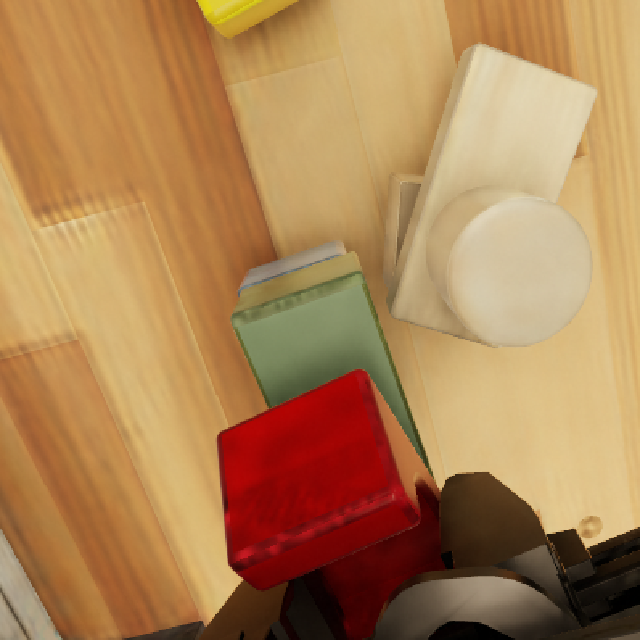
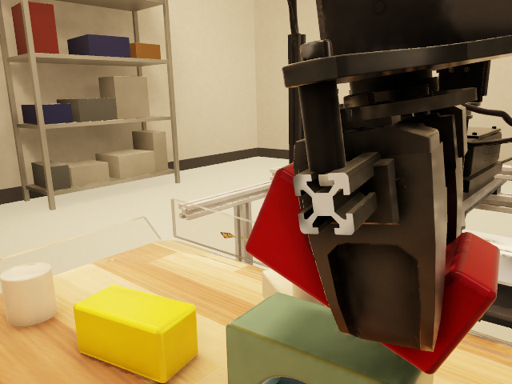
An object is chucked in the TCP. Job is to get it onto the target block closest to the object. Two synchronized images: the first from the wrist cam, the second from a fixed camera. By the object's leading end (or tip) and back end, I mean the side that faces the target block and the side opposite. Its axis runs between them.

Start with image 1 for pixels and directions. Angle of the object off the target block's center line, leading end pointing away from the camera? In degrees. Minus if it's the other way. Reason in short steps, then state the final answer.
Leading end at [354, 483]
20 mm back along its center line: [374, 565]
If it were straight, that would be at [359, 533]
The difference has a component of 38.8 px away from the camera
At about 4.68 px/mm, that's 38.8 / 4.68 = 8.3 mm
Its back end leans asin(8.3 / 20) = 25° that way, so its leading end points toward the camera
=> -25
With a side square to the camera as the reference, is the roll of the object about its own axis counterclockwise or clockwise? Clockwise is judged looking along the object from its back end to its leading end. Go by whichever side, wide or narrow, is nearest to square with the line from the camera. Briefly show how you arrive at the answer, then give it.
Across its leading end, its midline runs from [290, 512] to [419, 454]
Square to the camera, that would run from [283, 501] to [423, 465]
So it's rolled about 15° counterclockwise
=> Counterclockwise
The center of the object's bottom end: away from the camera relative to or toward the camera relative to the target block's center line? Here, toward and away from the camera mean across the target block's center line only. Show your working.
Image 1: leading end at [354, 483], target block at [344, 421]
Image 2: leading end at [345, 286], target block at [325, 330]
Let g be the gap along the axis, d the offset away from image 1's camera, and s the offset to the right in image 1
s ≈ 0.8 mm
In image 1 it looks 12.9 mm out along the axis: 0.37 g + 0.93 d - 0.01 s = 12.9
In image 2 it looks 12.8 mm out along the axis: 0.86 g - 0.34 d + 0.38 s = 12.8
Solving: g = 17.3 mm, d = 7.0 mm
=> Away
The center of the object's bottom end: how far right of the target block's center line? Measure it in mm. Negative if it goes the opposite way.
+0.8
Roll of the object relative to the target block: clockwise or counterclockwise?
Counterclockwise
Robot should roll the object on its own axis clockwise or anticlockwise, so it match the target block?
clockwise
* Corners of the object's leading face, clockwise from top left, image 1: [211, 430], [362, 360], [461, 523], [348, 572]
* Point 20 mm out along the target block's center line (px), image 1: [347, 458]
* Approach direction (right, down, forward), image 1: [-0.11, -0.38, 0.92]
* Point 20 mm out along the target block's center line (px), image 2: [326, 272]
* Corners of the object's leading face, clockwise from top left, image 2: [241, 251], [285, 220], [446, 320], [431, 380]
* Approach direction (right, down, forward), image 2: [0.03, 0.97, 0.22]
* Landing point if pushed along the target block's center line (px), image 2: [344, 338]
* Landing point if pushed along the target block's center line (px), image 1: [350, 449]
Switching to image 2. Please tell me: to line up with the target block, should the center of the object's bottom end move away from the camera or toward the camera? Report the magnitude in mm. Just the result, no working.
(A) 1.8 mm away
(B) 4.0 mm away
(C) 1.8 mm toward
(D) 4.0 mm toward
B
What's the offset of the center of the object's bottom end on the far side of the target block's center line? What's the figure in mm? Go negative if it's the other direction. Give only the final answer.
-4.0
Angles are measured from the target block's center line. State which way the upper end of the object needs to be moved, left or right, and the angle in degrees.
Left, 23 degrees
